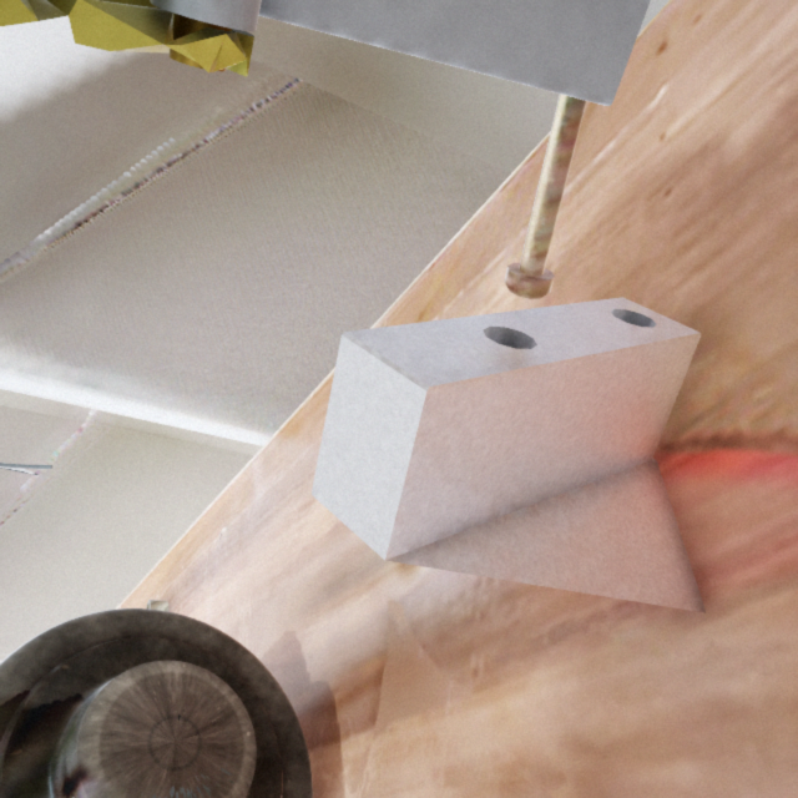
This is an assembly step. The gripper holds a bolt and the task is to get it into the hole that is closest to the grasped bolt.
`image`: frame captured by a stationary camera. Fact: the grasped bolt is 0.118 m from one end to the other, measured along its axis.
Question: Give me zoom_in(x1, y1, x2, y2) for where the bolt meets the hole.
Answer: zoom_in(320, 120, 620, 420)
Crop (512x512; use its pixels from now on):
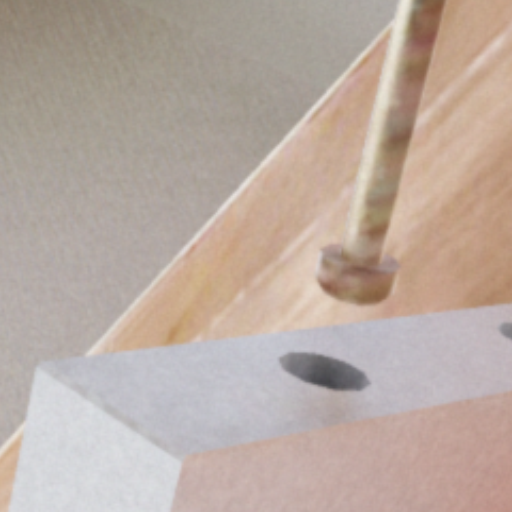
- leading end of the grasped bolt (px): (351, 292)
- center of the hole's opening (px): (324, 371)
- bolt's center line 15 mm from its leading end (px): (384, 158)
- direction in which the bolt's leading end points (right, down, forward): [-0.15, 0.86, 0.48]
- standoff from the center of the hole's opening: 9 mm
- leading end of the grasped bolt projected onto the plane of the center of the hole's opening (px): (330, 367)

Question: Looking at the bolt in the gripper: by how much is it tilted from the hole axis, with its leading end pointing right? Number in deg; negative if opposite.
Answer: 2

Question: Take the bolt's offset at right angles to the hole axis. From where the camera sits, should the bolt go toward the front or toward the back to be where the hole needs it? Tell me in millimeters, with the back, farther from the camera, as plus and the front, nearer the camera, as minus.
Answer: -2 mm

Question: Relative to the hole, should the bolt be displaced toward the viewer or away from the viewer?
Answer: Toward the viewer

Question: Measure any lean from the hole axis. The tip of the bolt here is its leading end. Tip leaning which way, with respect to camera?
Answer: Away from the camera.

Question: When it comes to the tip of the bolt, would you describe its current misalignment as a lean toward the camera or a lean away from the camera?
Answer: Away
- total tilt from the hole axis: 4°
